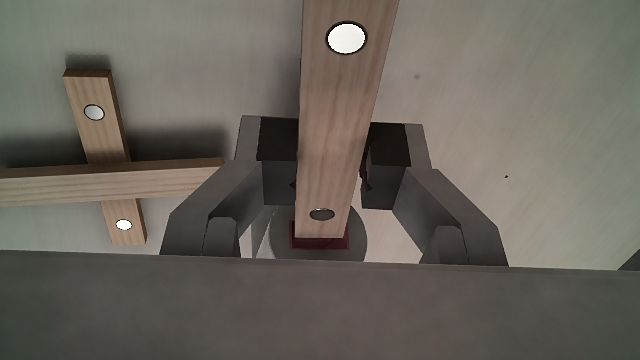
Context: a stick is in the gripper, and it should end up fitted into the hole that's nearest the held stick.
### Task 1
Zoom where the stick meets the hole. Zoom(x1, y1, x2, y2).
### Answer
zoom(230, 100, 430, 300)
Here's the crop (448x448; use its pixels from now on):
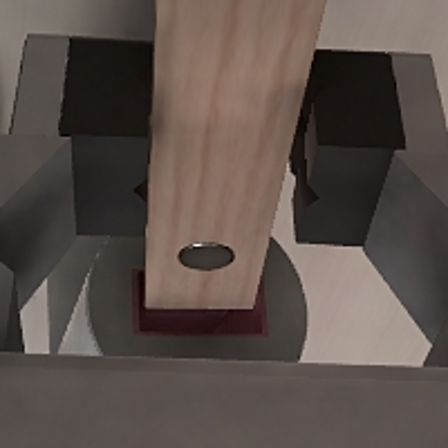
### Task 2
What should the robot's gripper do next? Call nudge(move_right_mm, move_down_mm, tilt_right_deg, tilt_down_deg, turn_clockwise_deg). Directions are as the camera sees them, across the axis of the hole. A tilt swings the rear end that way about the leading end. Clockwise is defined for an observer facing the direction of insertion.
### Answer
nudge(1.6, 0.2, 10, 6, -4)
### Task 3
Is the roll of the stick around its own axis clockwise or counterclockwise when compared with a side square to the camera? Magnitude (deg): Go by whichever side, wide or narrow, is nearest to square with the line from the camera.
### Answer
7 degrees counterclockwise
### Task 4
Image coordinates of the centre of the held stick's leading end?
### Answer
(198, 289)
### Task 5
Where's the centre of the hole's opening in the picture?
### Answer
(200, 303)
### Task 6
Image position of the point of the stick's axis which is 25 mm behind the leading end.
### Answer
(208, 208)
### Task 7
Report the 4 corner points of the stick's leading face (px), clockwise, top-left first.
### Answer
(145, 269), (251, 270), (253, 309), (144, 308)
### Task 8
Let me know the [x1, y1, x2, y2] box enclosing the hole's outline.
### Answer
[137, 271, 262, 334]
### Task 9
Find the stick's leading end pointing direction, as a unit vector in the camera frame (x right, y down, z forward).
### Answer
[-0.06, 0.55, 0.83]
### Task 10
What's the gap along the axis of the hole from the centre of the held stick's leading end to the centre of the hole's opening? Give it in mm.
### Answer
5.9 mm
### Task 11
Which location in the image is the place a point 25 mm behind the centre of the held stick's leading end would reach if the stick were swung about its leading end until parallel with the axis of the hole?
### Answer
(240, 227)
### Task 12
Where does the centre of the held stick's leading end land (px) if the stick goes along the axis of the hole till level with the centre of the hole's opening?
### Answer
(190, 301)
